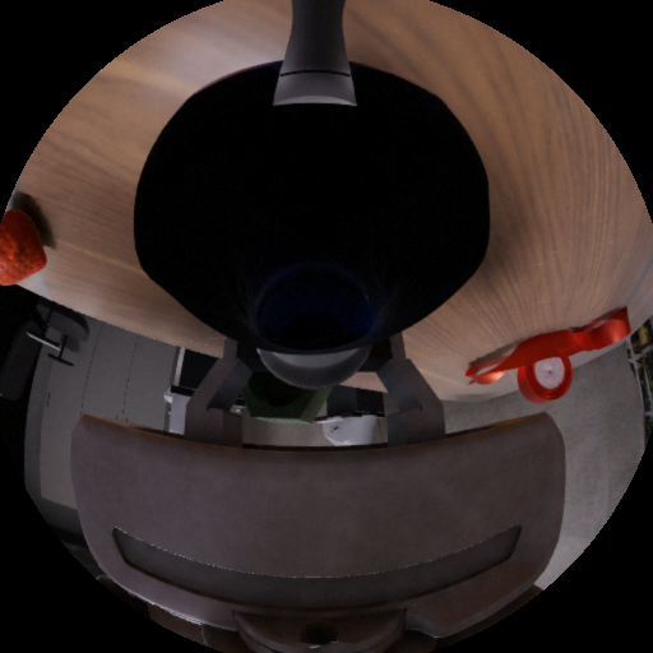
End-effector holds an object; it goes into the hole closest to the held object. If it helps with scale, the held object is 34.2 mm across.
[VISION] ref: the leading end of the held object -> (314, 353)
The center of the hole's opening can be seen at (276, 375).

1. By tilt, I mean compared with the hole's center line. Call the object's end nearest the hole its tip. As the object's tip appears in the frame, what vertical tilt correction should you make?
Tip tilted down

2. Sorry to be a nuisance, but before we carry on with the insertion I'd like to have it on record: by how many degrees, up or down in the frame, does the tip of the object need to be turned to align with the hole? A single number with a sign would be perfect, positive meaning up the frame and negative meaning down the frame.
-13°

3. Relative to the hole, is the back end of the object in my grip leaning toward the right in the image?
Yes

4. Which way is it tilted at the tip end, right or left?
left

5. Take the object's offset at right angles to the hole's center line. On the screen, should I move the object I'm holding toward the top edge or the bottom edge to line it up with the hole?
bottom
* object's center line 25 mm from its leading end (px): (314, 345)
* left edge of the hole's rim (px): (248, 375)
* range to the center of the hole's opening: 14.5 cm
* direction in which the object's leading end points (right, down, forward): [-0.05, 0.24, 0.97]
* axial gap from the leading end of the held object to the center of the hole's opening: 21.8 mm
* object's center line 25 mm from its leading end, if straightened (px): (303, 331)
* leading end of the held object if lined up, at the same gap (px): (263, 364)
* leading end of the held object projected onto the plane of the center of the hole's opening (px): (320, 366)
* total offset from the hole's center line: 27.3 mm
